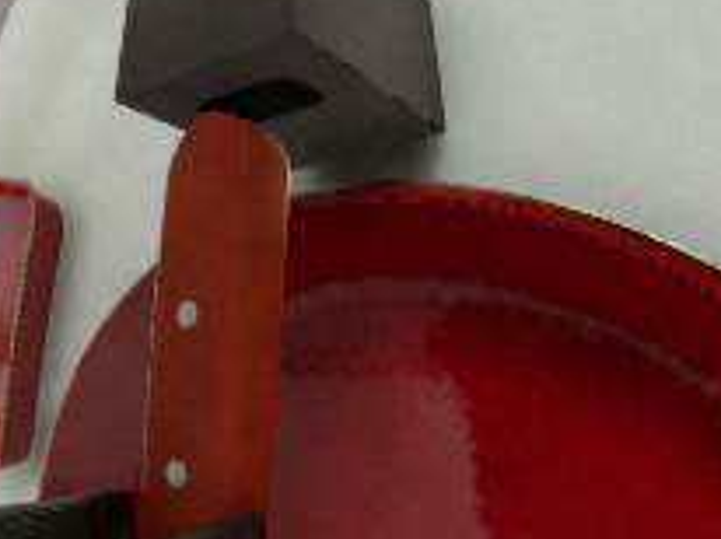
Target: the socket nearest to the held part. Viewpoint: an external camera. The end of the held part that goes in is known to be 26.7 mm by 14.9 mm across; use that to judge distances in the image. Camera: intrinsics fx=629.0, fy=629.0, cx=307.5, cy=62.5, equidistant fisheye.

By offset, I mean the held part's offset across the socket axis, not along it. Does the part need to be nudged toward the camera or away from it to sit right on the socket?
Away from it
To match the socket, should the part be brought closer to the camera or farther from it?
Farther
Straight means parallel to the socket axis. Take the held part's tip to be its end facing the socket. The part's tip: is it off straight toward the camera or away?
Away, by 4°.
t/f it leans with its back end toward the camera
true
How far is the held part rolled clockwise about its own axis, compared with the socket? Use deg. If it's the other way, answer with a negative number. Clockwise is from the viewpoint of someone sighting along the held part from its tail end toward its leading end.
0
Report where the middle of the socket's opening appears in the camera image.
(259, 103)
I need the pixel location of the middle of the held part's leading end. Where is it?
(231, 125)
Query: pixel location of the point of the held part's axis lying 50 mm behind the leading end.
(212, 356)
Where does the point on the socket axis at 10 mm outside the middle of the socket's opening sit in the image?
(259, 144)
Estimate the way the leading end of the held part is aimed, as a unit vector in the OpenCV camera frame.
[0.03, -0.85, 0.53]
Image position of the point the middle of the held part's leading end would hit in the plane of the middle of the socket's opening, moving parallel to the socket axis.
(232, 93)
